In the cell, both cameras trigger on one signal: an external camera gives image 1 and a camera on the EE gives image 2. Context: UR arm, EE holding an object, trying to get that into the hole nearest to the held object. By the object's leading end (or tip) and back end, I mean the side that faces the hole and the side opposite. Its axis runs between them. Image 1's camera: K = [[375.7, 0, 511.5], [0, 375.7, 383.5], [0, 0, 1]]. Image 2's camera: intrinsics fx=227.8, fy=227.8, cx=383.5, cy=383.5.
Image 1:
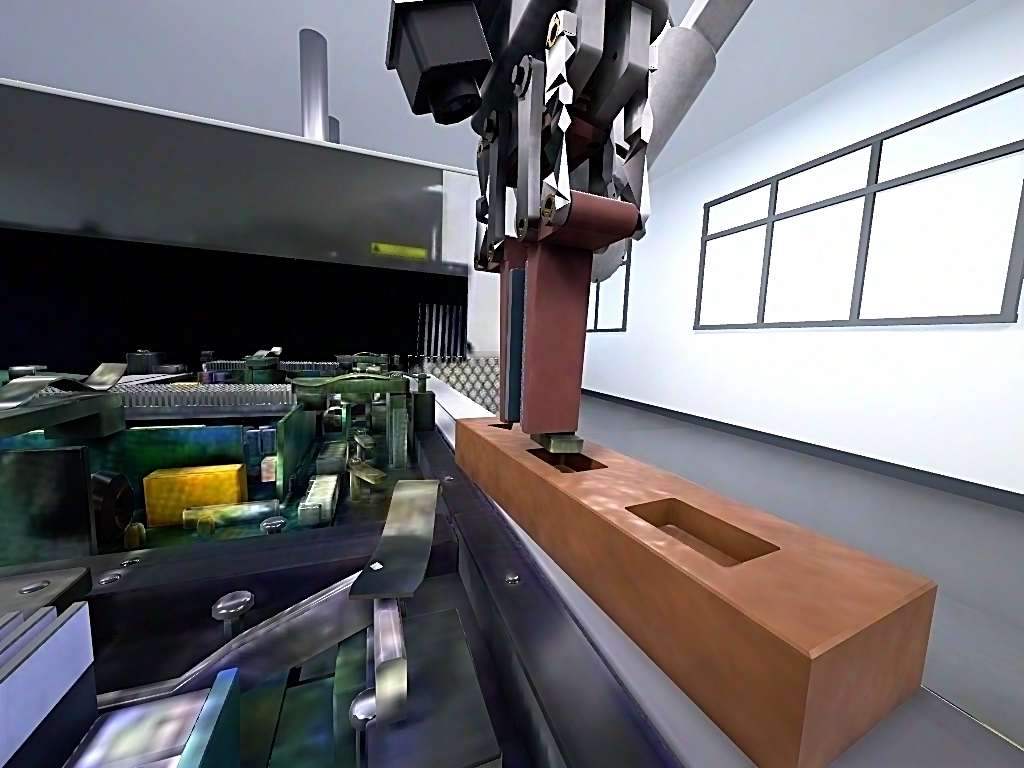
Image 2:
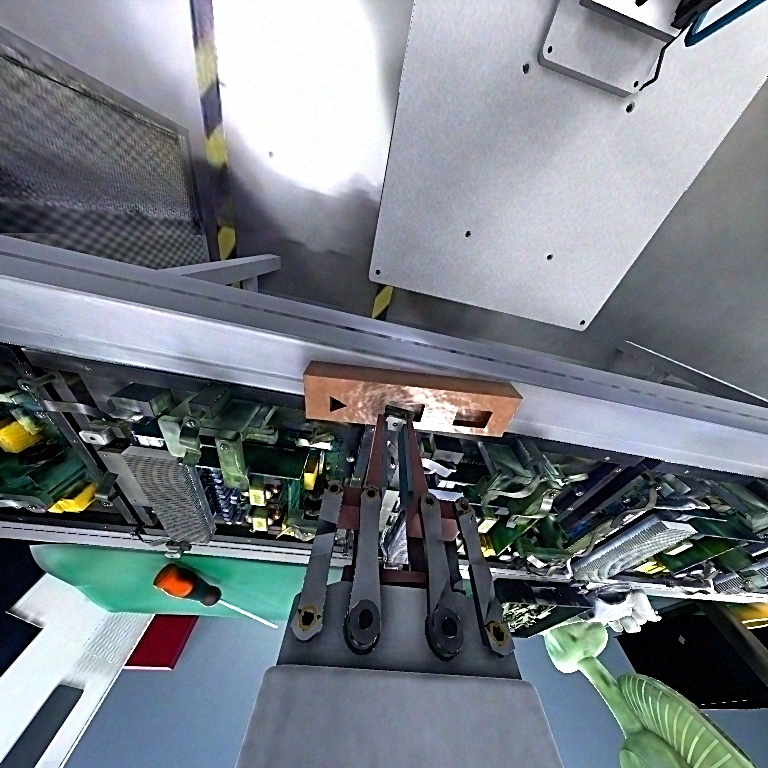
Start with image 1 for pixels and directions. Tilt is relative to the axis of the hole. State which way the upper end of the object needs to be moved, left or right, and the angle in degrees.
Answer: Left, 2 degrees
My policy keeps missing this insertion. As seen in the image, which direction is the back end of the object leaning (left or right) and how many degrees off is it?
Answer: Right, 2 degrees
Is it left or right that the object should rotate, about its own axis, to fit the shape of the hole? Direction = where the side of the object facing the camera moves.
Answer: Right
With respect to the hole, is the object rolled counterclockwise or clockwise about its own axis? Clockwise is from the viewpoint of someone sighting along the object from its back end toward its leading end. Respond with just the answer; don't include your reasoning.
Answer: Clockwise
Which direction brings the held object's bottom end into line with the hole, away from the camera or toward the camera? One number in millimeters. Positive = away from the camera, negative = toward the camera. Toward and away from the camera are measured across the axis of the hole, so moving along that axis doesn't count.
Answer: -5.0
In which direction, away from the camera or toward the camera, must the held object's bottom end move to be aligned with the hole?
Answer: Toward
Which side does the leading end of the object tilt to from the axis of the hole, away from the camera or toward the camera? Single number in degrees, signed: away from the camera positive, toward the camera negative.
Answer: -3
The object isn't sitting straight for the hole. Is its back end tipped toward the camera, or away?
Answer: Away
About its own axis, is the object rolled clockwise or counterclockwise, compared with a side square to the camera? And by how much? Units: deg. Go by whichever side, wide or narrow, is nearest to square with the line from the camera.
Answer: Counterclockwise, 24°
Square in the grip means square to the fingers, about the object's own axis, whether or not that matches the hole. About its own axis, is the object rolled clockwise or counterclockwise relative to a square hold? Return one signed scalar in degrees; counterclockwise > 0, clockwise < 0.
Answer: -6
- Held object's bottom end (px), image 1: (554, 445)
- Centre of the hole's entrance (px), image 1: (564, 458)
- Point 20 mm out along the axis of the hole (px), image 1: (567, 405)
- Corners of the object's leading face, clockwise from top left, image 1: (529, 438), (558, 438), (583, 452), (550, 452)
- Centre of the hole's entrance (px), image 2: (405, 411)
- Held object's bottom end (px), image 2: (397, 414)
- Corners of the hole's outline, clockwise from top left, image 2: (389, 400), (425, 404), (420, 422), (386, 418)
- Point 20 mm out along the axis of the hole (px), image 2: (407, 429)
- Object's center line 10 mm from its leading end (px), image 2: (398, 422)
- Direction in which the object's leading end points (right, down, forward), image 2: [0.01, -0.49, 0.87]
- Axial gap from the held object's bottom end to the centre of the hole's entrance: 3.4 mm
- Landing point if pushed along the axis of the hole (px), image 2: (397, 411)
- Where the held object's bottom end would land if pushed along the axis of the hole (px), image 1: (554, 453)
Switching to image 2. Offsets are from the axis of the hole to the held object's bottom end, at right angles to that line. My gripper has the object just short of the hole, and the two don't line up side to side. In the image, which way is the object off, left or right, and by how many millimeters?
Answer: Left, 6.3 mm
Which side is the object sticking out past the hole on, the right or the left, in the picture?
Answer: left
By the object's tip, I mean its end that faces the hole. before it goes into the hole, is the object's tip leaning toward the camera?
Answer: no
